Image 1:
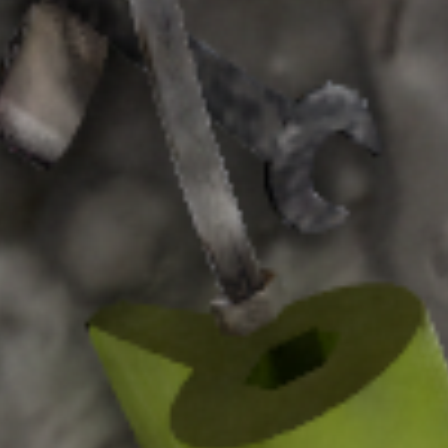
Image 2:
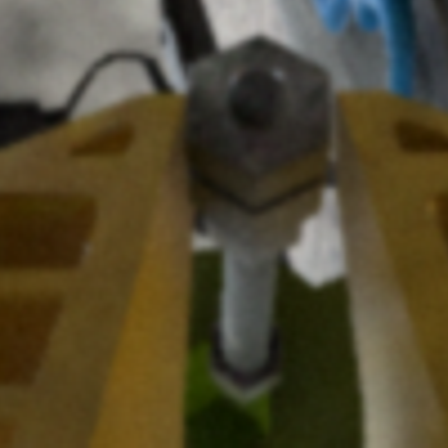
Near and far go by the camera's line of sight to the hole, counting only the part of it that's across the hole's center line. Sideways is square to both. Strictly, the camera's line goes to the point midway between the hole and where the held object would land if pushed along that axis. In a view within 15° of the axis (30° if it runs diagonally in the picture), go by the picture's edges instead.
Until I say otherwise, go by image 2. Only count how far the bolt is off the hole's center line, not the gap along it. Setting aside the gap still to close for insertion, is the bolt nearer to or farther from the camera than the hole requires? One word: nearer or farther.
farther
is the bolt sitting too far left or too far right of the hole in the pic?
too far right
